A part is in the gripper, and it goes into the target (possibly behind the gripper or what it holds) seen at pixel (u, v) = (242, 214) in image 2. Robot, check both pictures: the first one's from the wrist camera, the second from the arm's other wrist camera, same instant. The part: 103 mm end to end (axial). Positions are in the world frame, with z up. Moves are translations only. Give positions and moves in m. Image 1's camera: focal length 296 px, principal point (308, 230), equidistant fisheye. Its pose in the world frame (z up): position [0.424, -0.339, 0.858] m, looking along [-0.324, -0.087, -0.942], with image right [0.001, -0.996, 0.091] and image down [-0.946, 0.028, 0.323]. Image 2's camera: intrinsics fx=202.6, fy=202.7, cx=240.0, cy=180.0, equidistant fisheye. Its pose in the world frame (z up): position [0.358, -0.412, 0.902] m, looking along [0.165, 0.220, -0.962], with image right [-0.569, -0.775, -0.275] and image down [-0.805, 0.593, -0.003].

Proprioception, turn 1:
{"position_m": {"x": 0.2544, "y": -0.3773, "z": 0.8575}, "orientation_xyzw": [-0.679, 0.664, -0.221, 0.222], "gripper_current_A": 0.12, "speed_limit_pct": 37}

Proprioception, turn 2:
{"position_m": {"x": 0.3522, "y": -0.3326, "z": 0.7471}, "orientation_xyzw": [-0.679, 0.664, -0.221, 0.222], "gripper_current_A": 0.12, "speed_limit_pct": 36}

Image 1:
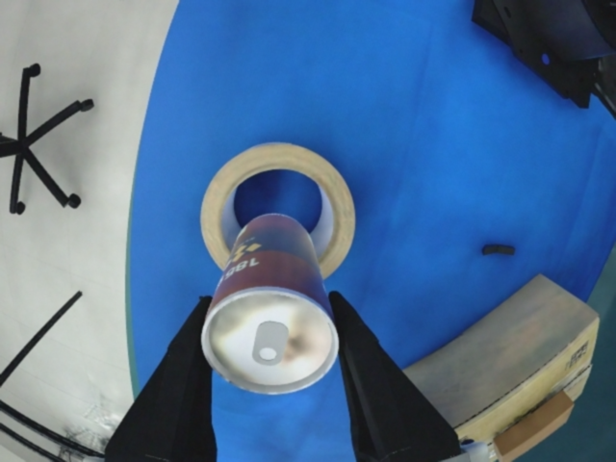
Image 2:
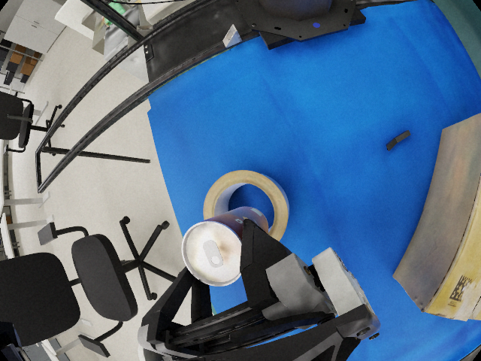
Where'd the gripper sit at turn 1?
{"x": 0.2544, "y": -0.3773, "z": 0.8575}
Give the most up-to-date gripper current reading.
0.12 A
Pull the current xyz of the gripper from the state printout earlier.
{"x": 0.3522, "y": -0.3326, "z": 0.7471}
